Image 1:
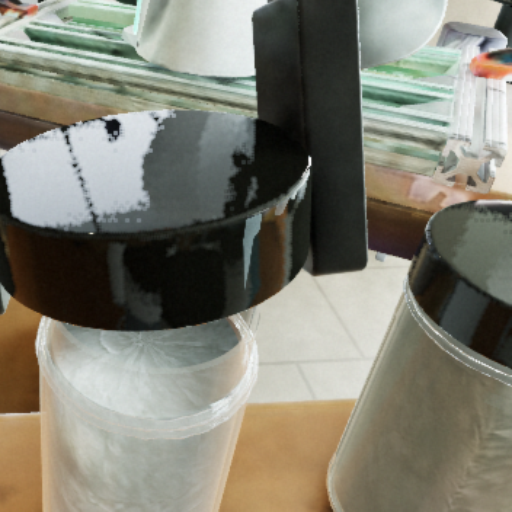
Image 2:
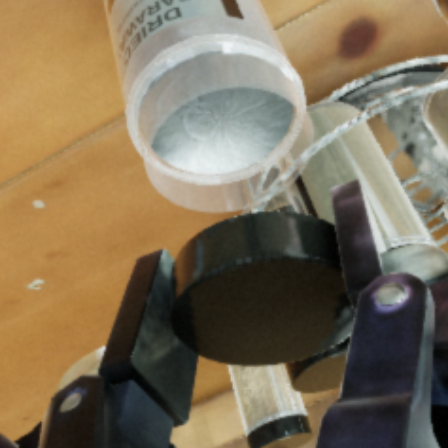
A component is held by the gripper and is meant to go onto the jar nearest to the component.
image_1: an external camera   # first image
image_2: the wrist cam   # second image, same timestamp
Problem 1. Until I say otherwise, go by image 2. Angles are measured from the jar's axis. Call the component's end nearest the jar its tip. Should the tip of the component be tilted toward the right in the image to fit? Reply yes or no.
no
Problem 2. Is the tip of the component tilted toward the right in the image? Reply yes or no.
yes
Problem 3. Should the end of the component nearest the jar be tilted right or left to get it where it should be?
left
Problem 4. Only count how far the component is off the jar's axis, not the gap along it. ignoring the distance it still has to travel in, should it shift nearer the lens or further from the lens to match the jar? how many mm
nearer the lens, 16.7 mm
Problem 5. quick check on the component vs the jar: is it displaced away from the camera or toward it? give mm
away from the camera, 16.7 mm
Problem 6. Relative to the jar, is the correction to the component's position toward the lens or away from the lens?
Toward the lens
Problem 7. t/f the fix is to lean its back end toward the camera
false
